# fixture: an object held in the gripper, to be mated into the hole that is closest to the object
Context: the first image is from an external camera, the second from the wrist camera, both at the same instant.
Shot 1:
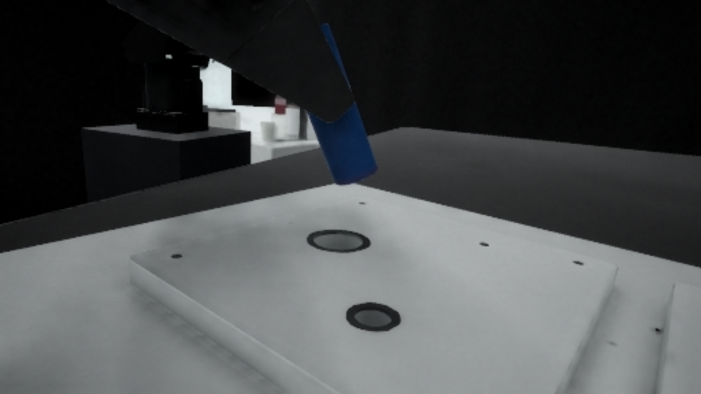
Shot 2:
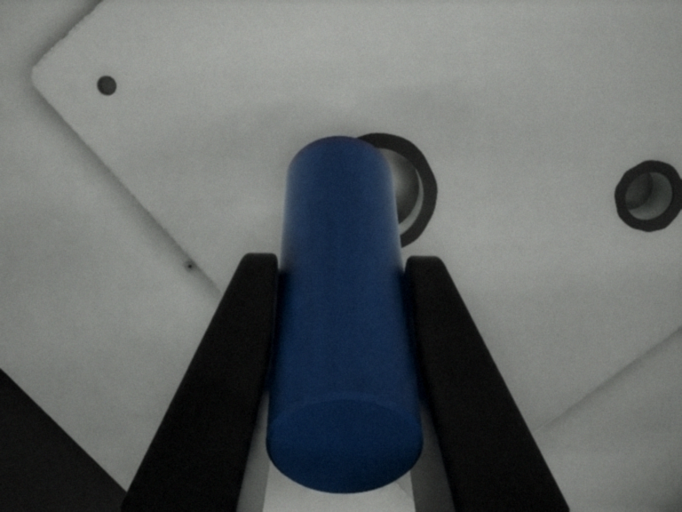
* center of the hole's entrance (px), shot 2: (375, 195)

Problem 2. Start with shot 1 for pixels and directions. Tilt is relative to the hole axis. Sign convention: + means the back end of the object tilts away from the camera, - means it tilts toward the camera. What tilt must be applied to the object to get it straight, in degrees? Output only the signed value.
+5.2

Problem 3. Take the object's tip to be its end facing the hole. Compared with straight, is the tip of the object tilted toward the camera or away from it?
The tip is tilted 5.2° away from the camera.

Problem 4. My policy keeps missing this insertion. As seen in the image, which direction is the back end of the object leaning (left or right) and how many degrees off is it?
Left, 22.8 degrees
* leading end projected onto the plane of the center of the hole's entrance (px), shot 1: (351, 233)
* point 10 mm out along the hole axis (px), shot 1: (339, 212)
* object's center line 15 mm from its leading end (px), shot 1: (341, 135)
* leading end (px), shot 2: (339, 180)

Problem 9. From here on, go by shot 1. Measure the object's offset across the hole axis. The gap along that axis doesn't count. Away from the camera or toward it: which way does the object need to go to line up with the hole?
toward
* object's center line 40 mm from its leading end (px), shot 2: (342, 375)

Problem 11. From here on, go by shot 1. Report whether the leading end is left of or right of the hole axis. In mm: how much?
right, 4.7 mm
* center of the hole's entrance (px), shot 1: (338, 240)
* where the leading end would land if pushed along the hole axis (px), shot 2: (338, 161)
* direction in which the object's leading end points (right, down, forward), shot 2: [-0.01, -0.62, 0.79]
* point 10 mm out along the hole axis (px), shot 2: (379, 206)
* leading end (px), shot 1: (356, 176)
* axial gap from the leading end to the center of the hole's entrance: 21.3 mm

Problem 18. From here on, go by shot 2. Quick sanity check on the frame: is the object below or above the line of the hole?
Above

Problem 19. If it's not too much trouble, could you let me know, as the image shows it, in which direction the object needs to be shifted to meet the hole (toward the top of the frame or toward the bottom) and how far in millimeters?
Toward the bottom of the frame, 6.2 mm

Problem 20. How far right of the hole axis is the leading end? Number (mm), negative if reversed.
-6.7

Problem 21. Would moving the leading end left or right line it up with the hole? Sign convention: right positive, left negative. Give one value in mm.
6.7
